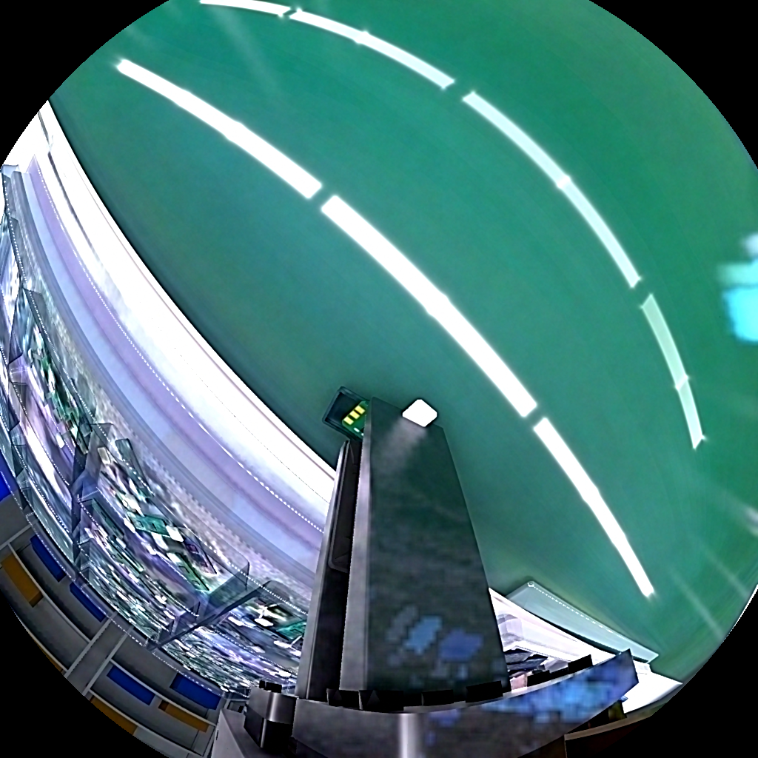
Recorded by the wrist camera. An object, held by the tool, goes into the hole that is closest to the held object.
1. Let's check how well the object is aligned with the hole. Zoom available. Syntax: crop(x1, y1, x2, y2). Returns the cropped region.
crop(260, 300, 500, 540)
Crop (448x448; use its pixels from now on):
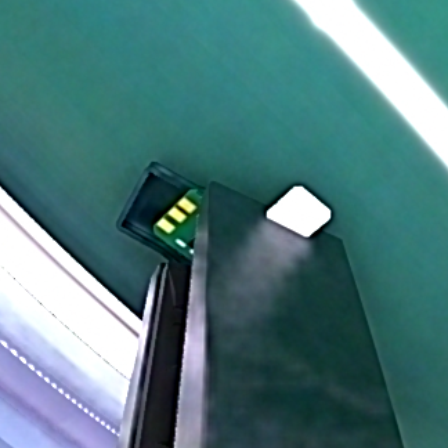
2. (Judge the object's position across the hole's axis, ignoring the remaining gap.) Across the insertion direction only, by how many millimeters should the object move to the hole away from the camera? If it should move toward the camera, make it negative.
+3.5 mm
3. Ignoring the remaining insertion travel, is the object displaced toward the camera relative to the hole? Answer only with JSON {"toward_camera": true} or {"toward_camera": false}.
{"toward_camera": true}
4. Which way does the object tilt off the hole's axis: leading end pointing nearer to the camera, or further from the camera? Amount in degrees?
nearer, 14°
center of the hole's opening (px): (204, 237)
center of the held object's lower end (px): (237, 256)
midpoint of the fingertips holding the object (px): (245, 263)
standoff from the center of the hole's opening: 13.8 mm
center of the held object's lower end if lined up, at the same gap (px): (196, 267)
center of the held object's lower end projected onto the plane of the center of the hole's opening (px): (240, 227)
